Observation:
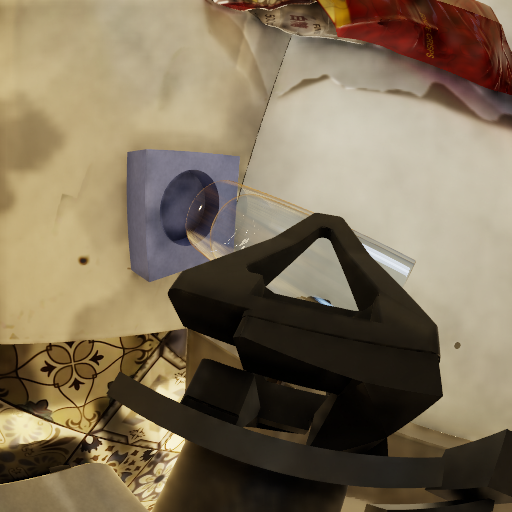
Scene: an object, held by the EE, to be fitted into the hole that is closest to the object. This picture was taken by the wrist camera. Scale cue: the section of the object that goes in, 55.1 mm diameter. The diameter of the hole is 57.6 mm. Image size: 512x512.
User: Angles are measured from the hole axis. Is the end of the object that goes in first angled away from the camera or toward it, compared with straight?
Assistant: away

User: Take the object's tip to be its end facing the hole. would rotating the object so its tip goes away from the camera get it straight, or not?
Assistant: no

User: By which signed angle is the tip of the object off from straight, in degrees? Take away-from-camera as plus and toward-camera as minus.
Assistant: +3.2°

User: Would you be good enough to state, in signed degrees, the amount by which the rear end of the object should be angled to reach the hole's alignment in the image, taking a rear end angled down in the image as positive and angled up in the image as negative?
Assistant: -11.5°

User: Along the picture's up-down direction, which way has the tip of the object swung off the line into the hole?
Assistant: Upward

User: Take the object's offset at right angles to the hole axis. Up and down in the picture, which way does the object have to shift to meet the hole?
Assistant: Up

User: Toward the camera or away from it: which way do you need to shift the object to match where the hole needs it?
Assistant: Toward
